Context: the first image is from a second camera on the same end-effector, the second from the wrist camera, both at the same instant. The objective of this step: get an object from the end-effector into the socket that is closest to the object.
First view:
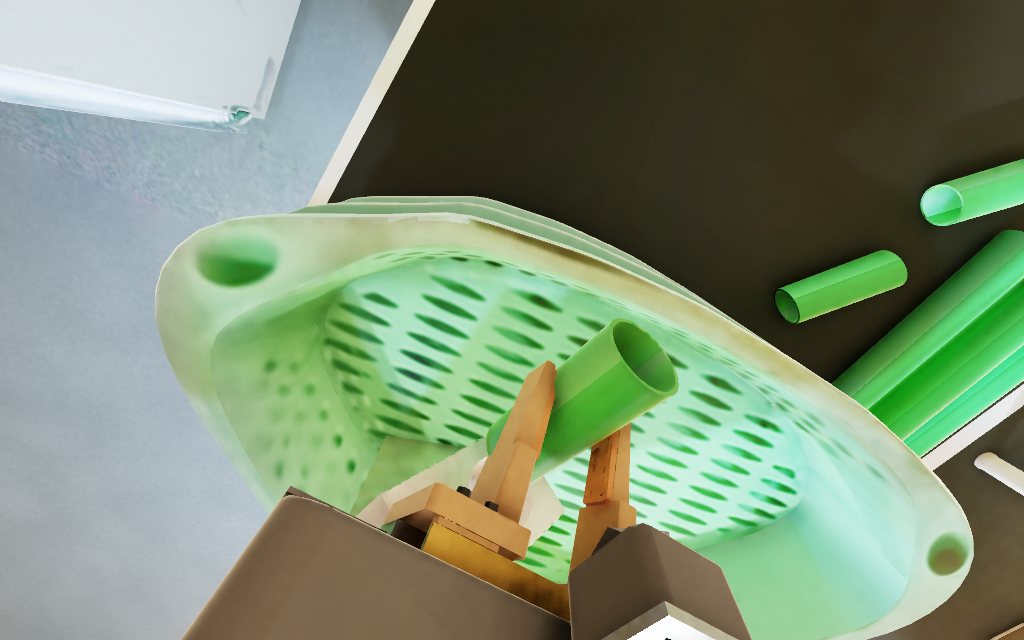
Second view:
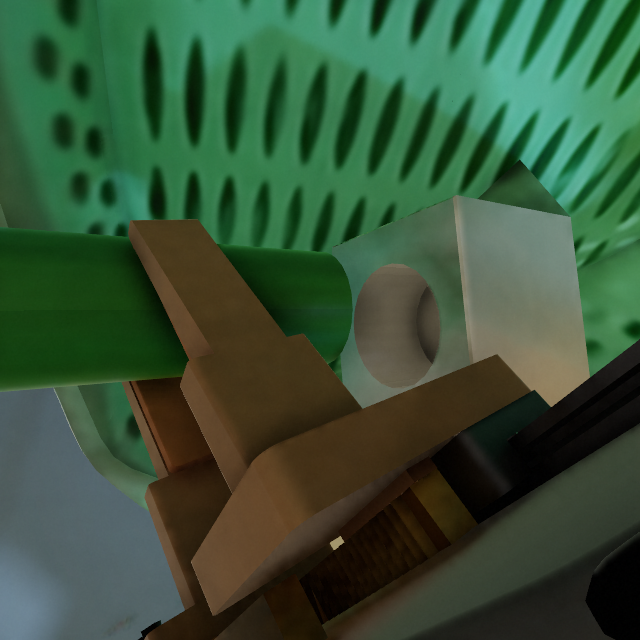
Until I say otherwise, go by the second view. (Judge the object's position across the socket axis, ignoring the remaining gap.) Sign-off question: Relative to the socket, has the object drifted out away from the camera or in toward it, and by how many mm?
Out away from the camera, 12 mm

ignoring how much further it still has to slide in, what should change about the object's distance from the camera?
make it closer

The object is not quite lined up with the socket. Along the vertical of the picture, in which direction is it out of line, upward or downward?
Upward

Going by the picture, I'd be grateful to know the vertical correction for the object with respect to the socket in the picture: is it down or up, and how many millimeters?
Down, 5 mm

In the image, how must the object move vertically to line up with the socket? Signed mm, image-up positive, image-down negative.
-5 mm
